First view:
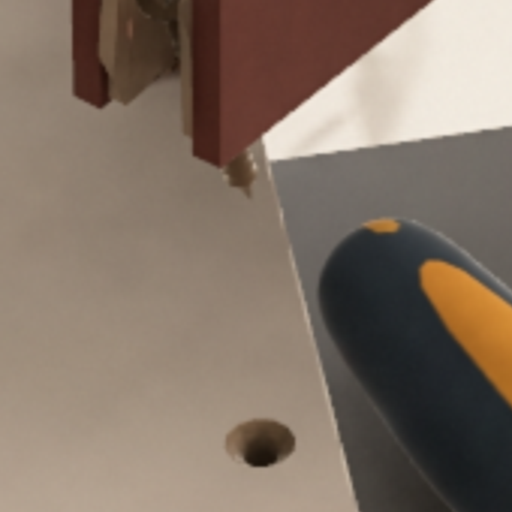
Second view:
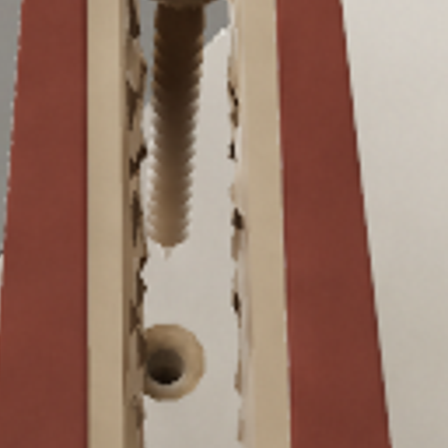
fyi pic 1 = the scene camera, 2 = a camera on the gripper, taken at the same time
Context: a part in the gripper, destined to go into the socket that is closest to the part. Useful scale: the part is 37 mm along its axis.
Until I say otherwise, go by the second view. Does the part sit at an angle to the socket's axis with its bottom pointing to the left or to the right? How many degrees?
Left, 1°
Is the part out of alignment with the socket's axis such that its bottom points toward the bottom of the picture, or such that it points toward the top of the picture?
Down
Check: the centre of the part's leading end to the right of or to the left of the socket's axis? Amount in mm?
0 mm
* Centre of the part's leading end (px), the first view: (251, 200)
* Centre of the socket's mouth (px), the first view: (260, 443)
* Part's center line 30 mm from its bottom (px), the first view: (185, 28)
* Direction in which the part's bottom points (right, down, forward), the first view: [0.21, 0.55, 0.81]
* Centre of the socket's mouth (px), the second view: (166, 361)
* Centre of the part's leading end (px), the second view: (166, 261)
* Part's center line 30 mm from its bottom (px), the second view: (179, 24)
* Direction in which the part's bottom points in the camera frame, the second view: [-0.05, 0.59, 0.80]
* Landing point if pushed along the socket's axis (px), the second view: (162, 357)
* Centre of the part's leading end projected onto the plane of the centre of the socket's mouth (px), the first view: (260, 446)
